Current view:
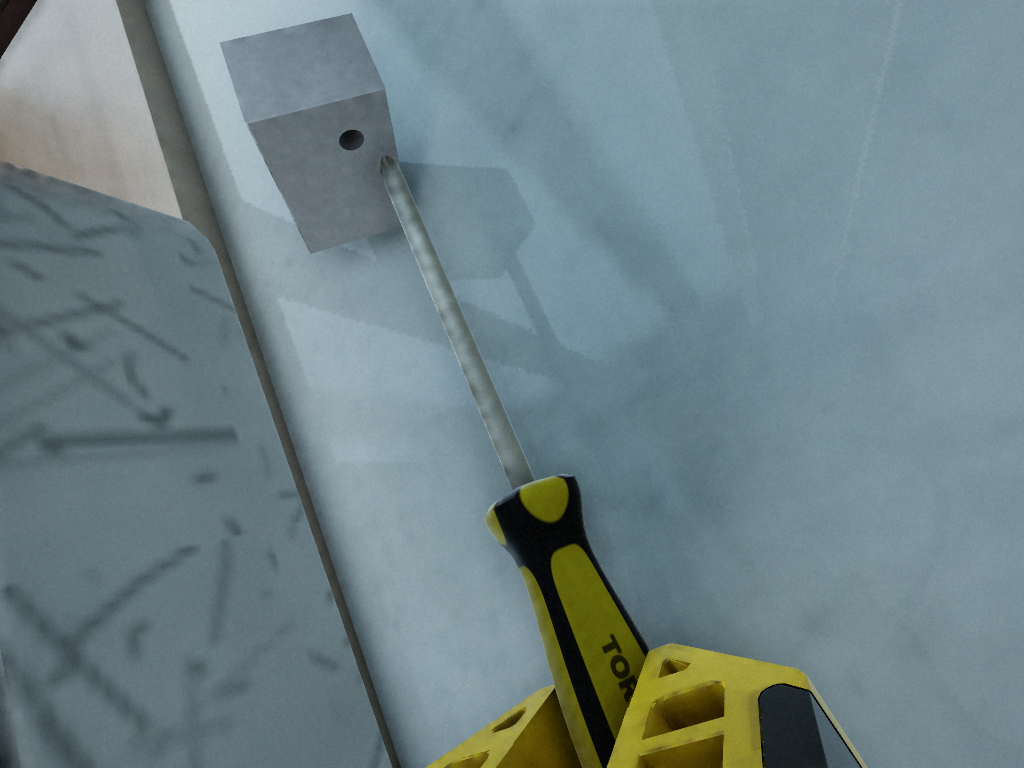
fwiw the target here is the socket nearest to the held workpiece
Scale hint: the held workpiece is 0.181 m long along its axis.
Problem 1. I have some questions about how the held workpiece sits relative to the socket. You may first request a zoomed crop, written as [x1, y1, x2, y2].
[300, 110, 470, 280]
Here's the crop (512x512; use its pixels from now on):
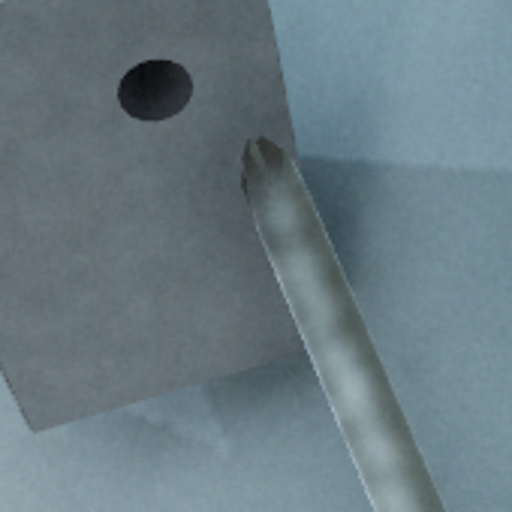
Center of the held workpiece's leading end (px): (254, 142)
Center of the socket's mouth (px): (155, 91)
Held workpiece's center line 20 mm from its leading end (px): (331, 325)
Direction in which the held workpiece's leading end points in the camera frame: [-0.39, -0.87, 0.31]
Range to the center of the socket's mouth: 15.6 cm
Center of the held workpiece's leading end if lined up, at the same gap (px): (174, 138)
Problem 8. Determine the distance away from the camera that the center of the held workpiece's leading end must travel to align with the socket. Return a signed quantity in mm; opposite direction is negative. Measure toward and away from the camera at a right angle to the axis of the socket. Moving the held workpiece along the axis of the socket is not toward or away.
-3.4
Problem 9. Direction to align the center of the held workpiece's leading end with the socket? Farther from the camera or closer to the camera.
Closer
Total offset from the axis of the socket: 6.9 mm
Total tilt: 1°
